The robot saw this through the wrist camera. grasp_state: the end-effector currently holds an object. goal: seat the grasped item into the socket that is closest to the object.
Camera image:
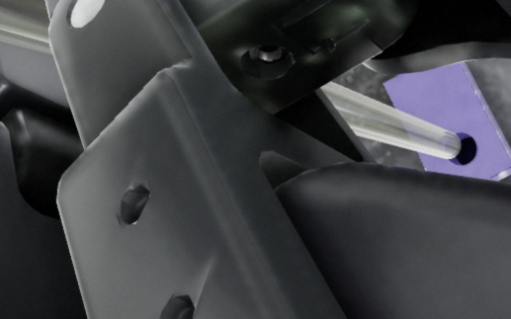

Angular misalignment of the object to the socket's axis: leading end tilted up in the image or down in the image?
Down

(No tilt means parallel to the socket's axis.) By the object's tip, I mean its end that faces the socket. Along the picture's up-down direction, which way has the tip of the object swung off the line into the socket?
Downward

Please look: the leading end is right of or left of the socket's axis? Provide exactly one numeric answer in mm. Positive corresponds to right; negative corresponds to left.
-4.7

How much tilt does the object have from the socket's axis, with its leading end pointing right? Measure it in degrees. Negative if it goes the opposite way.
5

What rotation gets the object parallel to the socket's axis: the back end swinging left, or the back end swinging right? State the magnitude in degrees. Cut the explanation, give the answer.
5° right
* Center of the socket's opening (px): (460, 148)
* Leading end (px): (447, 145)
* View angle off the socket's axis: 9°
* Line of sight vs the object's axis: 15°
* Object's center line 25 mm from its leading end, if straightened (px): (436, 141)
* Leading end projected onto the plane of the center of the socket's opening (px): (448, 145)
